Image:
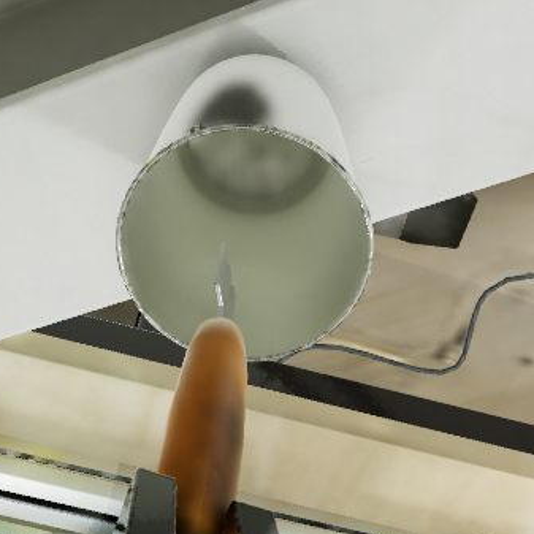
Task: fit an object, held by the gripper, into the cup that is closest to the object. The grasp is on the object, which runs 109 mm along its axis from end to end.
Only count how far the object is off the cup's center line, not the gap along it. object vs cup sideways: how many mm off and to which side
3 mm, left
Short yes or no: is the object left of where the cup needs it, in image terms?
Yes
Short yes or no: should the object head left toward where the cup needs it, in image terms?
No
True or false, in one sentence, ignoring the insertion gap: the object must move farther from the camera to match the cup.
False, it must not move farther from the camera.
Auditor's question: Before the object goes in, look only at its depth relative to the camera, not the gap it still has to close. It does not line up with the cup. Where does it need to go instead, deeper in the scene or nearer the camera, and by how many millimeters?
Nearer the camera, 5 mm
